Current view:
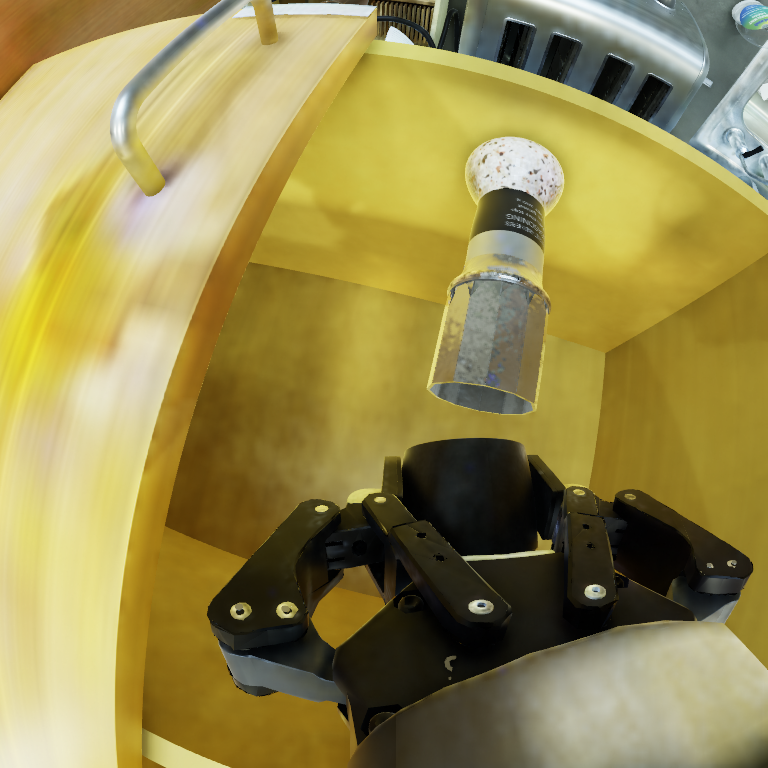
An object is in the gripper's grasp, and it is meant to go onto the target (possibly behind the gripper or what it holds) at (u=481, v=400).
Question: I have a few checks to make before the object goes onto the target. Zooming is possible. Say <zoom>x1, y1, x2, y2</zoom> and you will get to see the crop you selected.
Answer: <zoom>310, 320, 600, 610</zoom>
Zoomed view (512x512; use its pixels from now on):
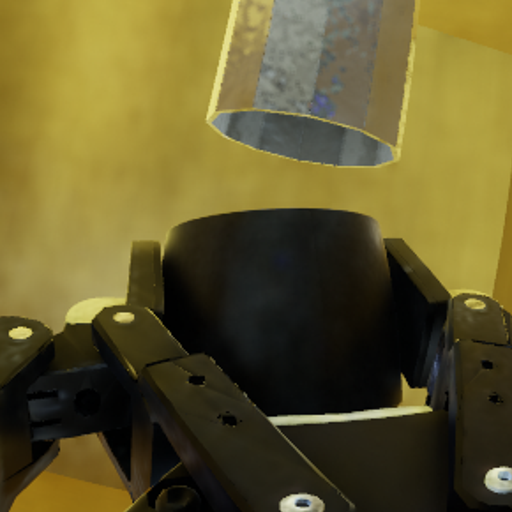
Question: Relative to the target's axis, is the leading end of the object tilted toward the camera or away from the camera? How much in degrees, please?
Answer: away, 5 deg
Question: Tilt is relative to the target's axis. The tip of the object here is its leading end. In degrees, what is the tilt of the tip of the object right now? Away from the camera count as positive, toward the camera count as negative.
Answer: +5°
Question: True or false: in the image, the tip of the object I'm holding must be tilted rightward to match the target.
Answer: True
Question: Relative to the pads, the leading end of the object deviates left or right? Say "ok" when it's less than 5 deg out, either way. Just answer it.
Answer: ok
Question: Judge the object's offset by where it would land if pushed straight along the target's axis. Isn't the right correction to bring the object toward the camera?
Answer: No
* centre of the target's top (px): [302, 141]
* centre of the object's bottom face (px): [273, 230]
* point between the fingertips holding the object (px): [263, 272]
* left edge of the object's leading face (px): [166, 233]
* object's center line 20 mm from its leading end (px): [275, 313]
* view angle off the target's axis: 76 deg
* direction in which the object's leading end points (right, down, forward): [0.01, -0.94, 0.35]
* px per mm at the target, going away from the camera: 0.9
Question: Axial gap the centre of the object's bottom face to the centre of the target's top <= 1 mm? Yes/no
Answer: no
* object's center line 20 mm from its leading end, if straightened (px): [254, 312]
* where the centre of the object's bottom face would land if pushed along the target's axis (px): [293, 135]
